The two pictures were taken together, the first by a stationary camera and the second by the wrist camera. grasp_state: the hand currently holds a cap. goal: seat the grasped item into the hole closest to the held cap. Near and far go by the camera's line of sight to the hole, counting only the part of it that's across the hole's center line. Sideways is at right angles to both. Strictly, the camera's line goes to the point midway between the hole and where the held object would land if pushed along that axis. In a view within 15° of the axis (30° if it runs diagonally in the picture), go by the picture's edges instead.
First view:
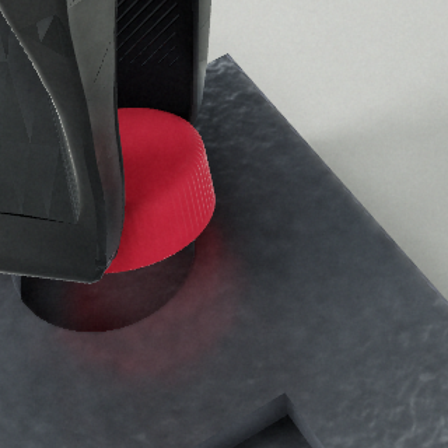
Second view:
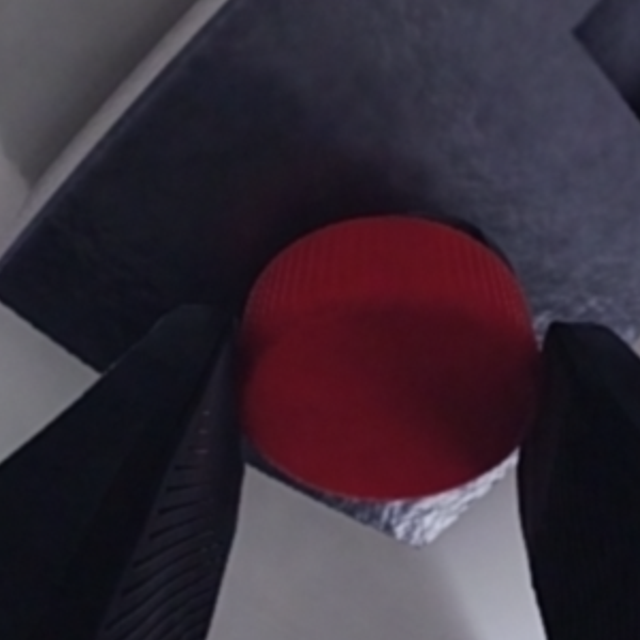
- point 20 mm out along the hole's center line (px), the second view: (466, 436)
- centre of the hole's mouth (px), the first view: (102, 250)
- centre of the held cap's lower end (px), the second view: (386, 338)
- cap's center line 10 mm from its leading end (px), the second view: (388, 403)
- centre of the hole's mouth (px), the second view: (400, 333)
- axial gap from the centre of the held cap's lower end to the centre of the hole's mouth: 6.2 mm
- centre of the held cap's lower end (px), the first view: (123, 213)
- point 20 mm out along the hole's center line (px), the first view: (78, 176)
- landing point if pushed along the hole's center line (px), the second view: (370, 310)

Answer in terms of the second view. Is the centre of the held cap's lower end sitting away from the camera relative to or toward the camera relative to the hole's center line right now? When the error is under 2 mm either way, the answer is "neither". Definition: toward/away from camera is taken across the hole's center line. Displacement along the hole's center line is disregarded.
toward

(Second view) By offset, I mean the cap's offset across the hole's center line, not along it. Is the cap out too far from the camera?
No
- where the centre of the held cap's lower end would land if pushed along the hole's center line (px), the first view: (129, 235)

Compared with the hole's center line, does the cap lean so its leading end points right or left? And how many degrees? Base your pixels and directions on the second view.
17° right

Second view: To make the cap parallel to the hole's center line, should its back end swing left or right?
right

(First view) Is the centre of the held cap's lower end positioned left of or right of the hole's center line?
right
